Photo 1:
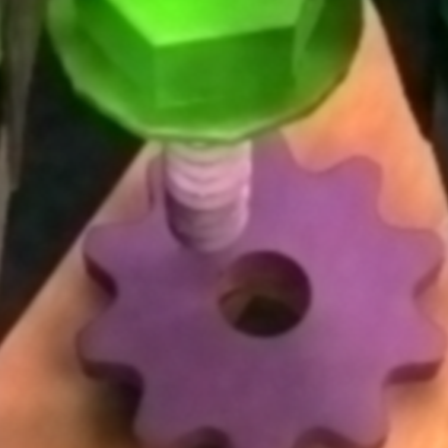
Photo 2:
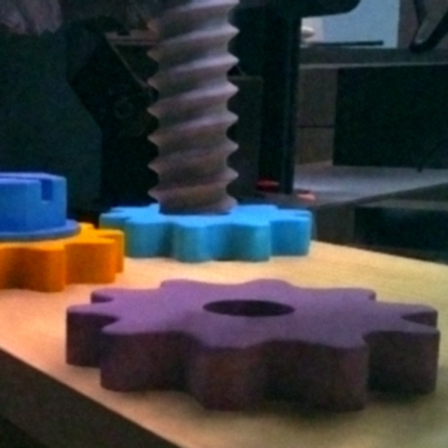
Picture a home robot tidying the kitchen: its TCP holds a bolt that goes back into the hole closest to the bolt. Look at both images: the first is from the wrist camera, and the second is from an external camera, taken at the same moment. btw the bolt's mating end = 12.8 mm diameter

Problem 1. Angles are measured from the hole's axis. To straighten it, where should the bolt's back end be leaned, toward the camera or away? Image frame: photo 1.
It should be leaned toward the camera.
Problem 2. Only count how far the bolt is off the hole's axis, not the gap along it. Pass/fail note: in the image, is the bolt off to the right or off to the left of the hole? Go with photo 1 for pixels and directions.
Off to the left
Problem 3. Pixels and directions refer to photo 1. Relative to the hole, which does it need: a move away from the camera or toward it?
toward
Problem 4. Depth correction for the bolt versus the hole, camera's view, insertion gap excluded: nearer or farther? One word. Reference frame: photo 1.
nearer
